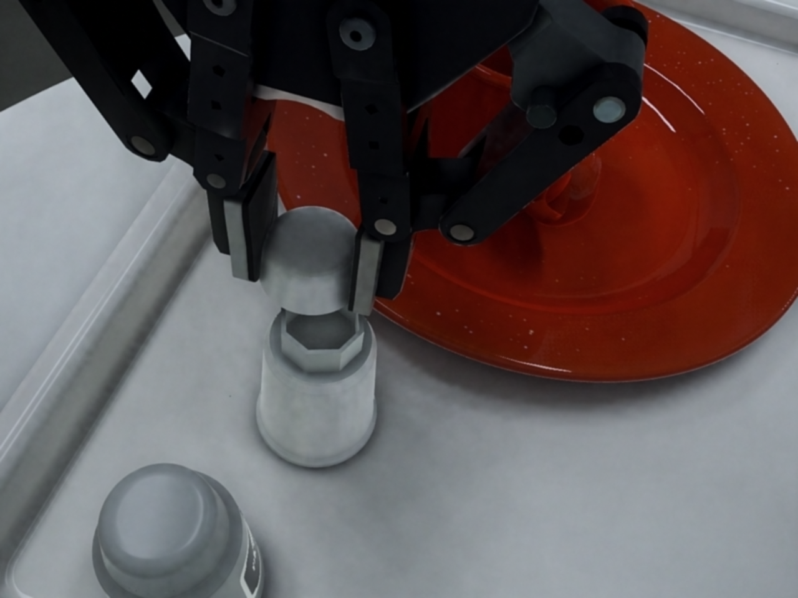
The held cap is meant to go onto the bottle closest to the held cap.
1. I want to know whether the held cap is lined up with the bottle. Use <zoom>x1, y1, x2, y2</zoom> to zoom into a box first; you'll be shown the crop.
<zoom>200, 160, 460, 420</zoom>
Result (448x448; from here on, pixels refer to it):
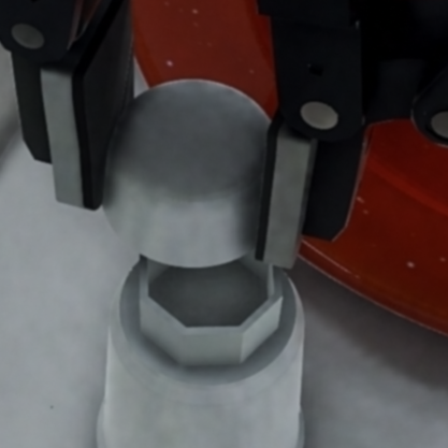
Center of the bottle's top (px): [210, 272]
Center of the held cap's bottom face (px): [192, 191]
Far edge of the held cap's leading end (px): [196, 120]
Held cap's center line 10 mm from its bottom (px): [194, 156]
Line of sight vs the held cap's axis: 36.0 deg
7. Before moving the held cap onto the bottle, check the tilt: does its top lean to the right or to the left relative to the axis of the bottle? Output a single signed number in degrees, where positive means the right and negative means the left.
0.0
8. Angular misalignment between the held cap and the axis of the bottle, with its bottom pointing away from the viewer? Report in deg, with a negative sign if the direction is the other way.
-0.4
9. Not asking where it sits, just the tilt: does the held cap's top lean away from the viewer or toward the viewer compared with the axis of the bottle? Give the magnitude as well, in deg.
Away, 0.4 deg
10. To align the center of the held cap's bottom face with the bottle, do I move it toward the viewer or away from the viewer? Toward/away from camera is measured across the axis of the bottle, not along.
Toward
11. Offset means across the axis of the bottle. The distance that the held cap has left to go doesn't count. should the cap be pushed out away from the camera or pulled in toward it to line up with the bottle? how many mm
pulled in toward the camera, 14.0 mm
